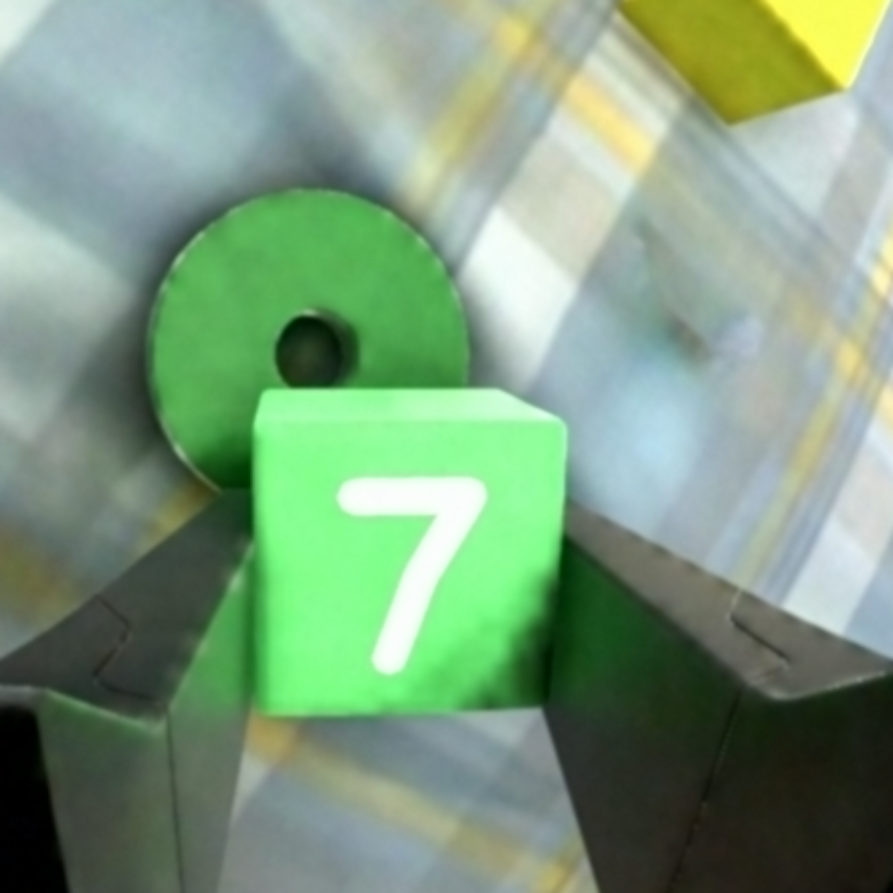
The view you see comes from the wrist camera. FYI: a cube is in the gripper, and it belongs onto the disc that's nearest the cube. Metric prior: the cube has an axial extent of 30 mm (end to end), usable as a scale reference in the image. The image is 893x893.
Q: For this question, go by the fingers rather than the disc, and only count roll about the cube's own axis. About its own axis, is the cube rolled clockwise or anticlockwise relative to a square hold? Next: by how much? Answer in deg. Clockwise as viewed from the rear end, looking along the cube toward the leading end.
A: 1° anticlockwise
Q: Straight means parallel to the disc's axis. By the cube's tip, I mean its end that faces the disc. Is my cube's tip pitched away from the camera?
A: Yes.
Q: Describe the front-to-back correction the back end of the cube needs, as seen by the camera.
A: Leaning away from the camera
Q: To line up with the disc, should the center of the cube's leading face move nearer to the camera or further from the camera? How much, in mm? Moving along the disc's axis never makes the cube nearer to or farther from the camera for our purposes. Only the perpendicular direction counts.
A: 9 mm nearer
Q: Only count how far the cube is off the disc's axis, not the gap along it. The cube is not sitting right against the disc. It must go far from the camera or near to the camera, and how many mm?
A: Near to the camera, by 9 mm.
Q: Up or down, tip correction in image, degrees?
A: Down 7°
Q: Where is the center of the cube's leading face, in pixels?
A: (381, 507)
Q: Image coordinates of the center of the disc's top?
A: (318, 354)
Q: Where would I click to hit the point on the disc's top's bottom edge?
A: (289, 520)
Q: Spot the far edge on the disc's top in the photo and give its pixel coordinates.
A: (468, 384)
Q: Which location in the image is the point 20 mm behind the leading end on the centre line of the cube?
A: (399, 549)
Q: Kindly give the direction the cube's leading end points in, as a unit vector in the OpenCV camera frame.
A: [0.00, -0.09, 1.00]
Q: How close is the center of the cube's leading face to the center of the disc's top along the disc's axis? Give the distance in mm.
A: 9 mm
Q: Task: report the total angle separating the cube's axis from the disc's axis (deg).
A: 16
